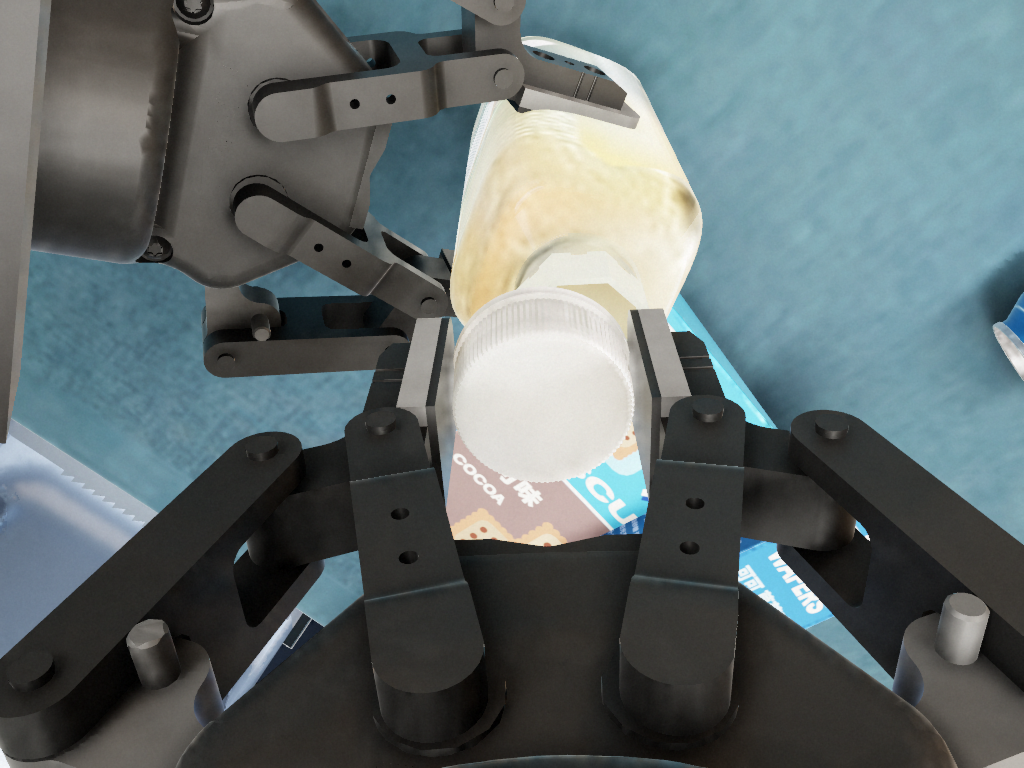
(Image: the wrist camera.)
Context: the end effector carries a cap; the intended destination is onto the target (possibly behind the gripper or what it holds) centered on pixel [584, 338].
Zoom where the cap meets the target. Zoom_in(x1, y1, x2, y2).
zoom_in(380, 140, 720, 480)
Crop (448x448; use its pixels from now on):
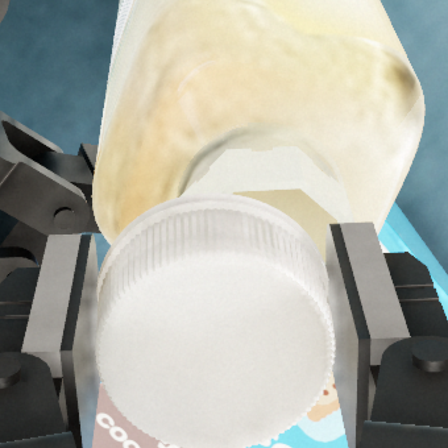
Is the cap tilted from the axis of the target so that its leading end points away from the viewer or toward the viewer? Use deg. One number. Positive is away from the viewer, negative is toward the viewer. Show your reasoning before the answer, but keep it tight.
Leading end at [212, 297]
10 mm back along its center line: [214, 330]
If it were straight, that would be at [214, 329]
The difference has a component of 0.8 px away from the viewer
At about 5.66 px/mm, that's 0.8 / 5.66 = 0.1 mm
Its rear end leans asin(0.1 / 10) = 1° that way, so its leading end points toward the viewer
So: -1
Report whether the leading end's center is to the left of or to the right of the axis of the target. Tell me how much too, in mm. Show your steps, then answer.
Leading end at [212, 297], target at [269, 261]
Gap along the axis ≈ 14.2 mm
Pushed straight on, it lands at [209, 255]
Its miss has a component of 58.5 px to the left
Scale that way ≈ 5.95 px/mm
Offset = 58.5 / 5.95 = 9.8 mm
So: Left, 9.8 mm
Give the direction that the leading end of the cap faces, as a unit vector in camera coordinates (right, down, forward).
[0.00, -0.52, 0.85]
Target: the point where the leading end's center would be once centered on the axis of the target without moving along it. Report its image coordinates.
[275, 303]
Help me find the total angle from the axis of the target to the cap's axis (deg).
1°
